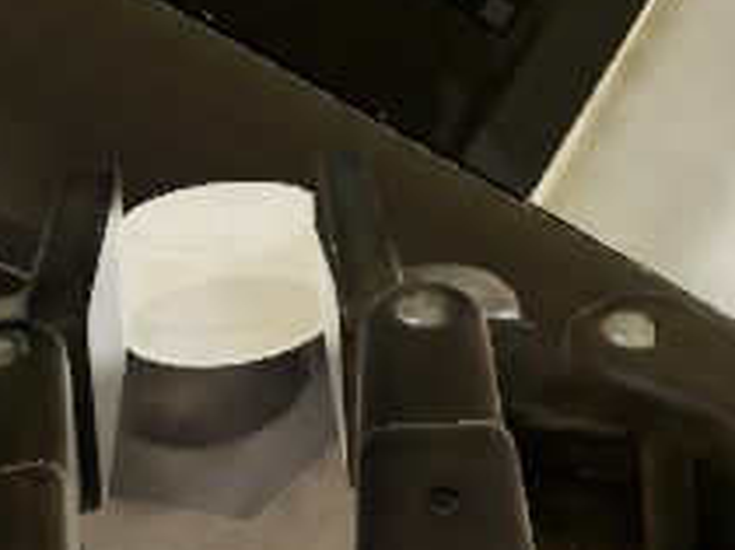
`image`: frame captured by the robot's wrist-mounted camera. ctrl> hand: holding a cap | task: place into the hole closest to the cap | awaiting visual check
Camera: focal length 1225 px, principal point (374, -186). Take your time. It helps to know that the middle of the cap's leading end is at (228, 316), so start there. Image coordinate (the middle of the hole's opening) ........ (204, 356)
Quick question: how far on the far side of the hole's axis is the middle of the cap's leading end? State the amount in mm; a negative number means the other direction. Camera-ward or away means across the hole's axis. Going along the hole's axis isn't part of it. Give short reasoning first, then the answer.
Leading end at (228, 316), hole at (204, 356)
Gap along the axis ≈ 8.1 mm
Pushed straight in, it lands at (230, 367)
Its miss has a component of 14.5 px to the near side
Scale that way ≈ 5.86 px/mm
Offset = 14.5 / 5.86 = 2.5 mm
Final answer: -2.5

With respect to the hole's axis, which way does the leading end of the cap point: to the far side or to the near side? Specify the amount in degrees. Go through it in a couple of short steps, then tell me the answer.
If it were straight, the cap would be seen about 48° from end-on
It's seen about 67° from end-on
Its rear end leans 67 - 48 = 19° to the far side, so its leading end points to the near side
Final answer: 19 degrees to the near side

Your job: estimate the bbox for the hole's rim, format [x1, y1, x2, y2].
[90, 279, 315, 447]

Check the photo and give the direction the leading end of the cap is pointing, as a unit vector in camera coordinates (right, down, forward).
[0.06, 1.00, 0.02]

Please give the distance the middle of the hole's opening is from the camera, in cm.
17.4 cm

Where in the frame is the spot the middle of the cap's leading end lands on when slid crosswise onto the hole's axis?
(200, 305)
